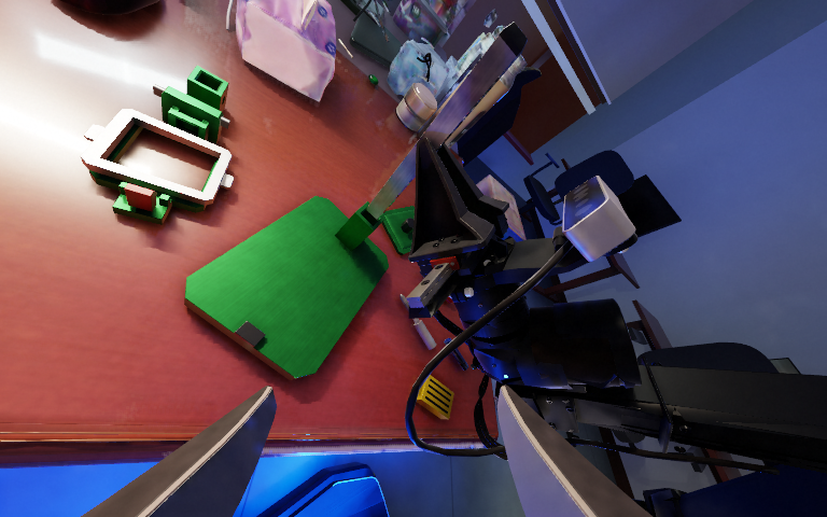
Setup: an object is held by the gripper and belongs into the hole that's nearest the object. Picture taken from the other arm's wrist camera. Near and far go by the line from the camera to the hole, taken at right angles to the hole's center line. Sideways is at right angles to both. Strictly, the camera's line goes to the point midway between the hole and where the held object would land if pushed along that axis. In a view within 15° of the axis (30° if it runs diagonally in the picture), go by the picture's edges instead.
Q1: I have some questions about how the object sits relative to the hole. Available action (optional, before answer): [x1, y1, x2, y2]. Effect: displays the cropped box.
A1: [330, 150, 440, 260]
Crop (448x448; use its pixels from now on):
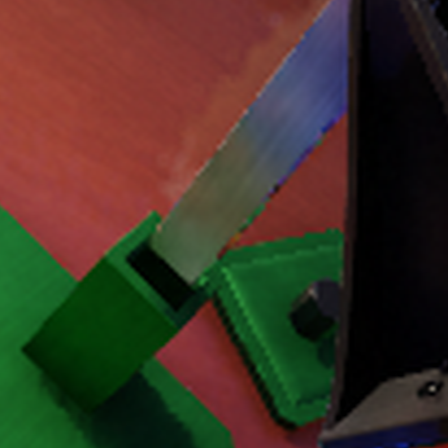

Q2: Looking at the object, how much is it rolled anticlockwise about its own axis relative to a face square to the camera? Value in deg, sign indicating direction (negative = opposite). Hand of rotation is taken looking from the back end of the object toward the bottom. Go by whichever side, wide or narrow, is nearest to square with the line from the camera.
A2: -6

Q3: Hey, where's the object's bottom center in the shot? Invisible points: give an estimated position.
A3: [181, 254]

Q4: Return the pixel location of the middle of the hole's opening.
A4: [167, 268]

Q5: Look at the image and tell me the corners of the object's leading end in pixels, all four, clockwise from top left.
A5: [146, 246], [174, 222], [215, 261], [189, 286]

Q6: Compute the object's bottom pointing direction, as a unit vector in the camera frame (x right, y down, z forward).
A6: [-0.59, 0.47, 0.66]

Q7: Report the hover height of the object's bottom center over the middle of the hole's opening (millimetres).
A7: 7.0 mm

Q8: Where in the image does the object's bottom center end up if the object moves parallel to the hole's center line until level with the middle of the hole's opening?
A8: [166, 270]

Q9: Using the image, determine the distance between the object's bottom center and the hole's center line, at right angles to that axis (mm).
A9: 0.6 mm
